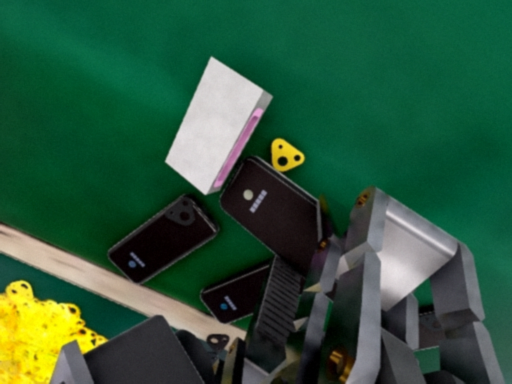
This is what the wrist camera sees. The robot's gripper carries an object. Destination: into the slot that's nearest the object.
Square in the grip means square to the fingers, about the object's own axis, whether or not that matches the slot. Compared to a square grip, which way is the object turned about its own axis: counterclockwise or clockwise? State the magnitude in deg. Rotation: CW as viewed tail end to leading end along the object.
Clockwise, 4 degrees
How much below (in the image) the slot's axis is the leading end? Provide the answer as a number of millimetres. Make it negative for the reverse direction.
17.1
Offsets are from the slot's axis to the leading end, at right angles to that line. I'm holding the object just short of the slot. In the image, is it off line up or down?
down
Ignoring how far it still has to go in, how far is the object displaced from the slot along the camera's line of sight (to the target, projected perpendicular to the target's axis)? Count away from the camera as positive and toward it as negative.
+21.6 mm
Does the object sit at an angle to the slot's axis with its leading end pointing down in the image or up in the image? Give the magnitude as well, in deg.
0 degrees
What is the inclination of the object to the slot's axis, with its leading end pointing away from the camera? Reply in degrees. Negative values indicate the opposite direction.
1
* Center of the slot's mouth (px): (236, 150)
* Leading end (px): (232, 178)
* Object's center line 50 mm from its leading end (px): (286, 221)
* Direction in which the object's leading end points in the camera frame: [-0.77, -0.59, 0.24]
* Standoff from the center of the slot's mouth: 1.2 mm
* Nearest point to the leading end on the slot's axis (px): (238, 151)
